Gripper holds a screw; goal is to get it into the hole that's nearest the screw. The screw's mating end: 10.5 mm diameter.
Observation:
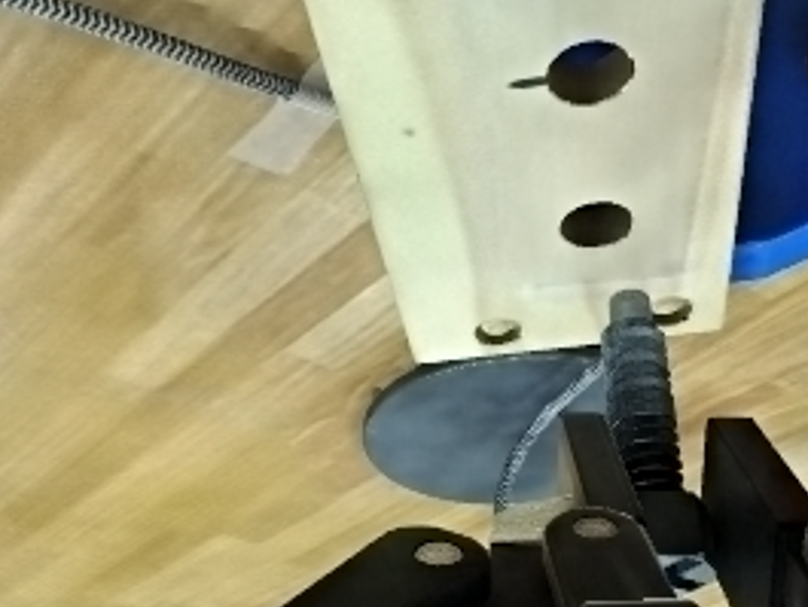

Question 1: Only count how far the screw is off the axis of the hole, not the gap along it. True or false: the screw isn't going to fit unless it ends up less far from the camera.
False
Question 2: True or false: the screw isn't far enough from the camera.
True
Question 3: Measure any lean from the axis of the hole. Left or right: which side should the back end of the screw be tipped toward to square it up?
Right
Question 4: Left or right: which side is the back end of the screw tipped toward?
Left
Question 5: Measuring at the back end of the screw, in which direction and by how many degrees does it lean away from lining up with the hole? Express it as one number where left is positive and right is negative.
+3°
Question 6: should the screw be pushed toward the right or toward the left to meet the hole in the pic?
toward the left
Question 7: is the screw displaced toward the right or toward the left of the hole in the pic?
toward the right
